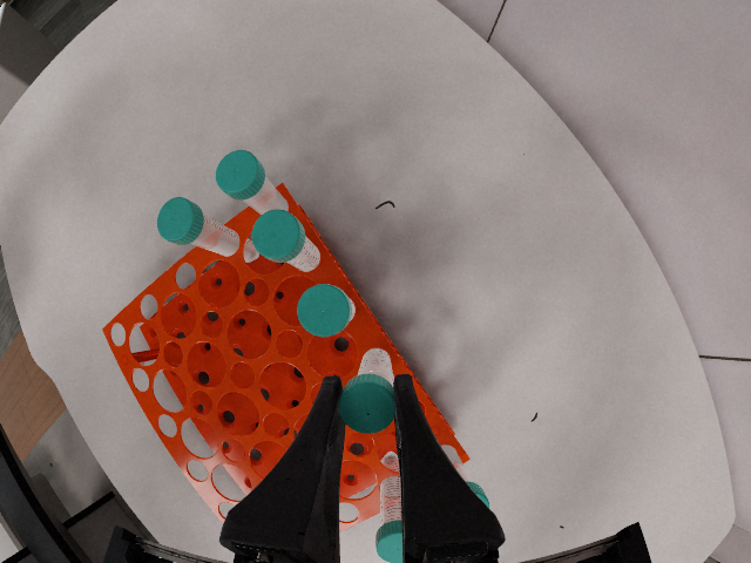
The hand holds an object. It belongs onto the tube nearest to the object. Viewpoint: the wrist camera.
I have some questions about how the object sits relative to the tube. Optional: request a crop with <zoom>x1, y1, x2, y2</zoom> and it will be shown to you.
<zoom>310, 340, 430, 460</zoom>
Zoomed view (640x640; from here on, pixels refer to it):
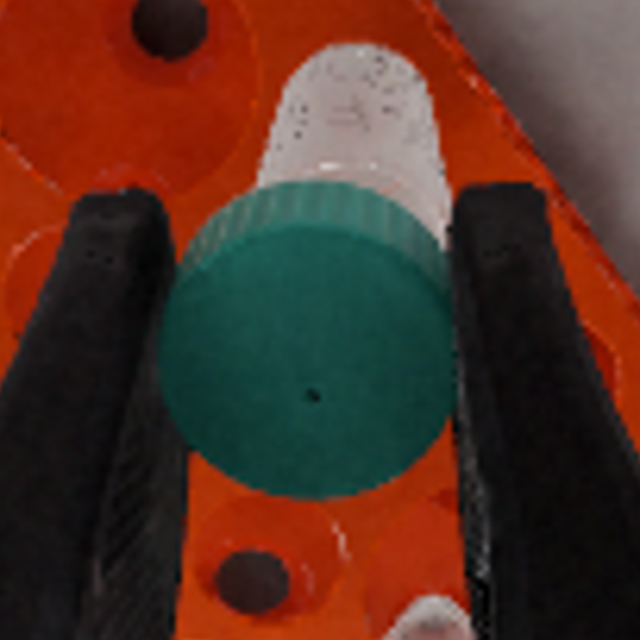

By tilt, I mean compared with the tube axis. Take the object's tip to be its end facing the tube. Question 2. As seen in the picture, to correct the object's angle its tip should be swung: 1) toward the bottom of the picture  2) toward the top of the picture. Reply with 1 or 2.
1

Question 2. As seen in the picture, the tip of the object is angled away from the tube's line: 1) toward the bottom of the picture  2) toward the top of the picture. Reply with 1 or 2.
2

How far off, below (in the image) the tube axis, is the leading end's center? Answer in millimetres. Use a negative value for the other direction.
3

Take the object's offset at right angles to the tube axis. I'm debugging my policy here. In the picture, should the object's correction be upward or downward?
Upward
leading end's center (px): [315, 315]
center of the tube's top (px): [348, 263]
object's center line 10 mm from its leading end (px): [309, 366]
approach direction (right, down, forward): [0.01, 0.07, 1.00]
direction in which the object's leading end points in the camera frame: [0.03, -0.02, 1.00]
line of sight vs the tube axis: 14°
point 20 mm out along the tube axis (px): [345, 336]

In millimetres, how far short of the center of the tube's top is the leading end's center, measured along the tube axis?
Can't tell exactly from nearly end-on: probably 0 to 7 mm. A look from the side would settle it.
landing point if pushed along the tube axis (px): [316, 307]
